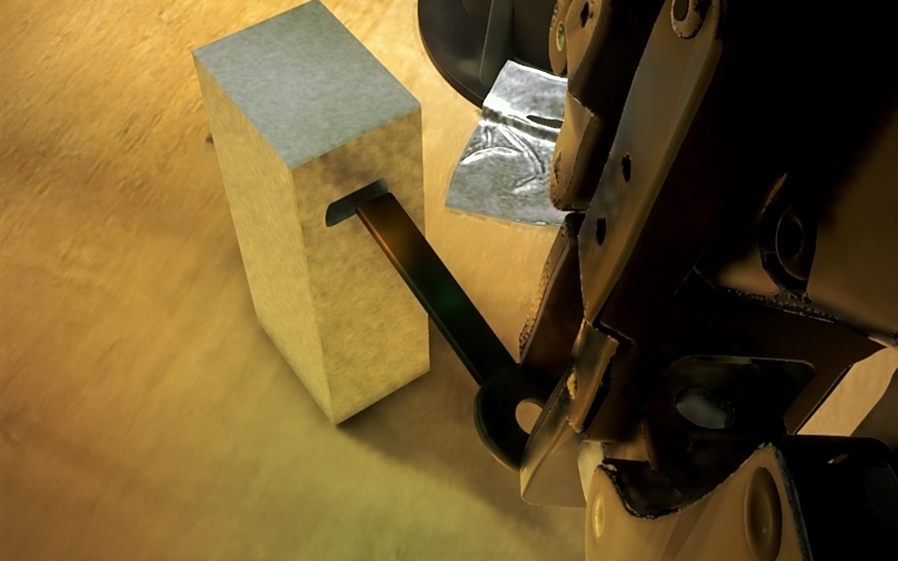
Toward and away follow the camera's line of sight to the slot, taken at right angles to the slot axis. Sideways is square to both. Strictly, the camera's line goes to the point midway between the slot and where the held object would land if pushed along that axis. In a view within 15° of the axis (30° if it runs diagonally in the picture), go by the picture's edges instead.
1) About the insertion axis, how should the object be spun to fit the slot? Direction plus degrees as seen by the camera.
CCW 13°
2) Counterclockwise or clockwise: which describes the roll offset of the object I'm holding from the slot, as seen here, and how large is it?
Clockwise, 13°.
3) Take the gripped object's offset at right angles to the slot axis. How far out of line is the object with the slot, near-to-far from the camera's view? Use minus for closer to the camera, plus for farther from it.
-0.8 mm
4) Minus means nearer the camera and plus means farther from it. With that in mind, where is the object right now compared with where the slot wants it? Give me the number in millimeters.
-0.8 mm
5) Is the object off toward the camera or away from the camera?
toward the camera
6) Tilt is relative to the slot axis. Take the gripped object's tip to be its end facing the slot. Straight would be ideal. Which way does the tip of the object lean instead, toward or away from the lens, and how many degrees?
Toward the lens, 17°
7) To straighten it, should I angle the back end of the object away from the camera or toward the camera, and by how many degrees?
Toward the camera, 17 degrees
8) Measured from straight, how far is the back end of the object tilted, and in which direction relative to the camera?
17°, away from the camera
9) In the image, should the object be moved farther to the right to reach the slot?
No
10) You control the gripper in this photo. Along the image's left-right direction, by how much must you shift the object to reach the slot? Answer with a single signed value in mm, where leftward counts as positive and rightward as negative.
+2.3 mm
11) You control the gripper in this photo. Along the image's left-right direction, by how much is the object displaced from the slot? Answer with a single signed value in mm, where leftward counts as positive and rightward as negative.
-2.3 mm
